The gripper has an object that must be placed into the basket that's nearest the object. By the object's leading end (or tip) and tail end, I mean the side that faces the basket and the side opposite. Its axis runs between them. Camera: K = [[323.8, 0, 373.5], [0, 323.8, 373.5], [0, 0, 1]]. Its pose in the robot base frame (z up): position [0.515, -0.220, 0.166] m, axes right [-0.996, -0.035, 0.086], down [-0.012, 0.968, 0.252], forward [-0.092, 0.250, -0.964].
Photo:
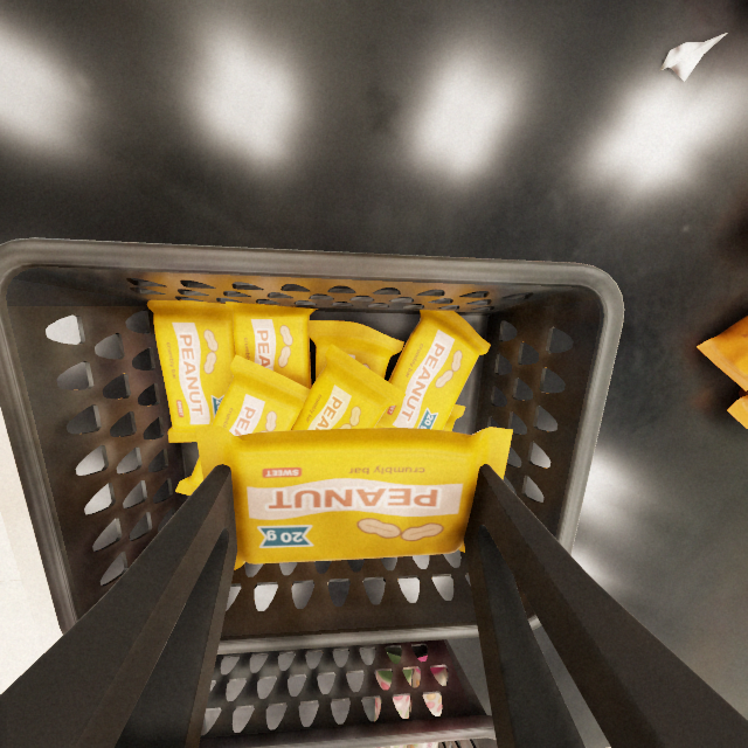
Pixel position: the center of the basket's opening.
(327, 483)
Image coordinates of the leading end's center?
(356, 480)
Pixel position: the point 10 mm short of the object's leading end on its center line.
(358, 506)
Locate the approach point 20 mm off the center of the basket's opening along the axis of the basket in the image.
(324, 522)
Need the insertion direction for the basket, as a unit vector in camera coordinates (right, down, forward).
[-0.09, -0.25, 0.96]
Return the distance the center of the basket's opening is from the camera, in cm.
12.2 cm
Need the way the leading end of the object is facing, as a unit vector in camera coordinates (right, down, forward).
[-0.10, -0.32, 0.94]
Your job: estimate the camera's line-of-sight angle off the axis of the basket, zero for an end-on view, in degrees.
33.2°
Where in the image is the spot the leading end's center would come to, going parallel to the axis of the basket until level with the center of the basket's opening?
(353, 437)
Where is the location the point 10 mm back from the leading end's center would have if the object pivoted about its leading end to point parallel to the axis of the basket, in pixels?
(357, 504)
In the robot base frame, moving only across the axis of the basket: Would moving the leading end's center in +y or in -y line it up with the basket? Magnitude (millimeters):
+y, 17.6 mm
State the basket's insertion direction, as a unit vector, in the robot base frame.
[0.00, 0.00, -1.00]
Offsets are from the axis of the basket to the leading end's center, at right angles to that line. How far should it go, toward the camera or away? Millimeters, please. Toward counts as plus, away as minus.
-17.8 mm
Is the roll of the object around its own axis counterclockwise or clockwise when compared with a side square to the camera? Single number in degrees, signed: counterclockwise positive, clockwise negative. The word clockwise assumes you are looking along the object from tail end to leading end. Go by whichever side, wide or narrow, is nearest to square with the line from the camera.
-5.0
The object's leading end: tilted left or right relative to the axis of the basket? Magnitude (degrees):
Left, 1.0°
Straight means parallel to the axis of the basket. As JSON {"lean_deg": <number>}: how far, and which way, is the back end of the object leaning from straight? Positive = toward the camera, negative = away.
{"lean_deg": -4.1}
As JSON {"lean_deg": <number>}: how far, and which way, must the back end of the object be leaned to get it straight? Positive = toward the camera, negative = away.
{"lean_deg": 4.1}
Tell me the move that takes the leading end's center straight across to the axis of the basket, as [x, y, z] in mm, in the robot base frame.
[8.9, 17.6, 0.0]
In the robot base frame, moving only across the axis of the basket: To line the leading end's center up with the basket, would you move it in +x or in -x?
+x
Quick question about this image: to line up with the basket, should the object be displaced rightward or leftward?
It should be displaced leftward.
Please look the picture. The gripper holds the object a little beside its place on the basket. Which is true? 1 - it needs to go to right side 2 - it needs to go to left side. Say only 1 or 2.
2
